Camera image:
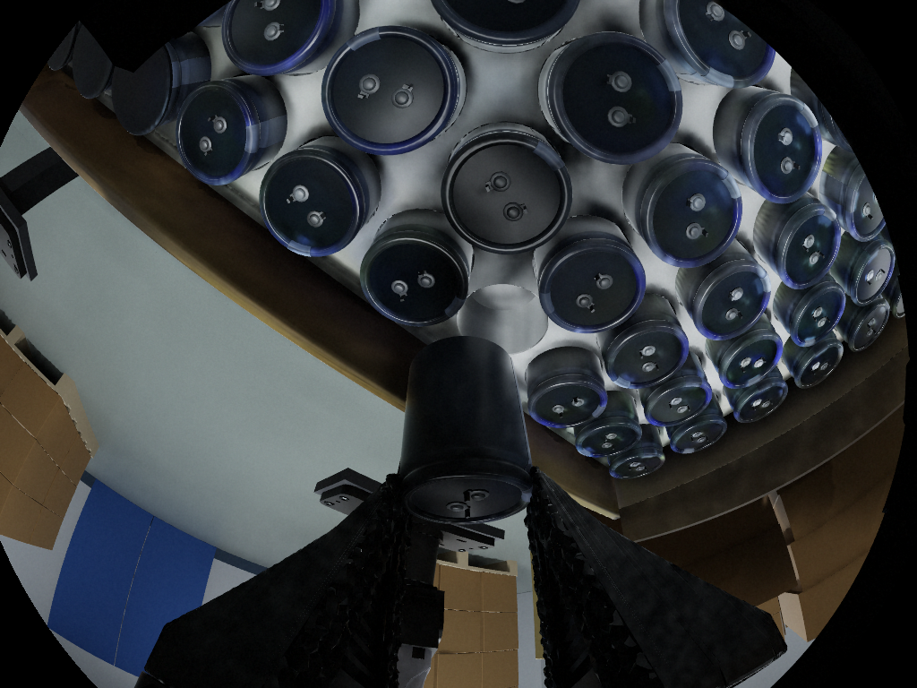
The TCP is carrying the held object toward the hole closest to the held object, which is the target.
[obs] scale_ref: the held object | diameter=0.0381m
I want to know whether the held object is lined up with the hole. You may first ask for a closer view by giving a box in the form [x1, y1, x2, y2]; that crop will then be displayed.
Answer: [290, 130, 690, 530]
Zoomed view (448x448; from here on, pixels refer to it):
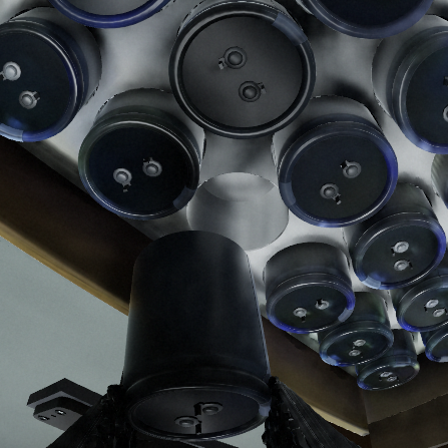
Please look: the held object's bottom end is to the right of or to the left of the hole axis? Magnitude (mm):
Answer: 14.5 mm left
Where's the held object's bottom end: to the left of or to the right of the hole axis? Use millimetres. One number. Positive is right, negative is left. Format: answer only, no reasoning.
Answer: -14.5
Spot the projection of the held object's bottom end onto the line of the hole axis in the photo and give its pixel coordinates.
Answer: [236, 278]
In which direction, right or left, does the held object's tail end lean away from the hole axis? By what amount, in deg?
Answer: 7 degrees right
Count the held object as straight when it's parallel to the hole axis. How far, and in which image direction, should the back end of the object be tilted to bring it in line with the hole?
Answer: 7° to the left
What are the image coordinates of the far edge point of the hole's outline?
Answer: [233, 251]
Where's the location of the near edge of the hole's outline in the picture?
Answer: [242, 173]
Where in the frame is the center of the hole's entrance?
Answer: [238, 215]
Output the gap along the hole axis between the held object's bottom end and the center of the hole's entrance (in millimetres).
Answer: 31.9
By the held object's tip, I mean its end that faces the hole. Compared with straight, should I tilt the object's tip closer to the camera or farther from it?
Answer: Closer to the camera.
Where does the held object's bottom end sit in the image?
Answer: [192, 272]
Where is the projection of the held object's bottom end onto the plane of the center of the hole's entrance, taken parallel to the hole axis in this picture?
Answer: [200, 210]
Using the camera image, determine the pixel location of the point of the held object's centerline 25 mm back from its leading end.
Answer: [195, 336]
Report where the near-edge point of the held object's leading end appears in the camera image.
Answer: [192, 227]
